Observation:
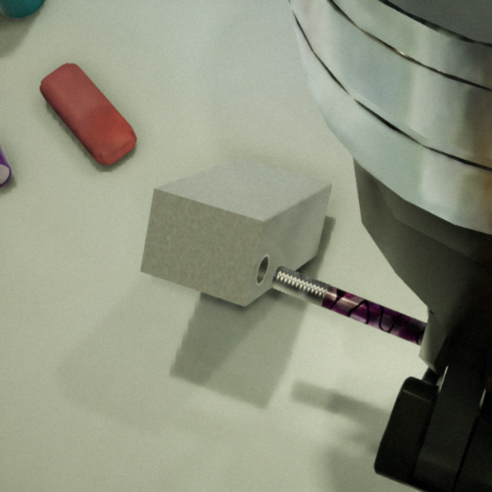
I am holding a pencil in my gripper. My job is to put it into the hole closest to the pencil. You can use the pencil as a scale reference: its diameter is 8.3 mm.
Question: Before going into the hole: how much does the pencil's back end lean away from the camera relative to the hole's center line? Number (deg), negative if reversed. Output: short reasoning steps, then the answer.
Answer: If it were straight, the pencil would be seen about 74° from end-on
It's seen about 81° from end-on
Its back end leans 81 - 74 = 7° away from the camera, so its leading end points toward the camera
Answer: +7

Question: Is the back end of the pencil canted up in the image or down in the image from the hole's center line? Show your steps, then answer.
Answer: Leading end at [275, 276]
30 mm back along its center line: [357, 308]
If it were straight, that would be at [358, 302]
The difference has a component of 5.8 px down in the image
At about 2.99 px/mm, that's 5.8 / 2.99 = 1.9 mm
Its back end leans asin(1.9 / 30) = 4° that way, so its leading end points up in the image
Answer: down

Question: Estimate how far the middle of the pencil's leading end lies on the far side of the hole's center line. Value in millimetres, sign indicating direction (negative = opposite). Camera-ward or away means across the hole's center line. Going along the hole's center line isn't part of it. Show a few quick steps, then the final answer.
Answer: Leading end at [275, 276], hole at [262, 269]
Gap along the axis ≈ 6.6 mm
Pushed straight in, it lands at [258, 270]
Its miss has a component of 4.2 px toward the camera
Scale that way ≈ 0.84 px/mm
Offset = 4.2 / 0.84 = 5.0 mm
Answer: -5.0

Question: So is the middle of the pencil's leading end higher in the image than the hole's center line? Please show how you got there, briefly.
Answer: Leading end at [275, 276], hole at [262, 269]
Gap along the axis ≈ 6.6 mm
Pushed straight in, it lands at [258, 270]
Its miss has a component of 2.0 px down in the image
Scale that way ≈ 2.88 px/mm
Offset = 2.0 / 2.88 = 0.7 mm
Answer: no

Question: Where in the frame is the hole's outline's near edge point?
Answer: [258, 268]

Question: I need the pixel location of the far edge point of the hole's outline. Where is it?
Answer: [266, 271]

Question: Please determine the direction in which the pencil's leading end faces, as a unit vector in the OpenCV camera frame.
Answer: [-0.91, -0.36, 0.20]

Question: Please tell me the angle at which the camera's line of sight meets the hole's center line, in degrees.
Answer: 73°

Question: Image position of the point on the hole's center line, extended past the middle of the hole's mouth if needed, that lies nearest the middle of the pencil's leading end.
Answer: [279, 275]
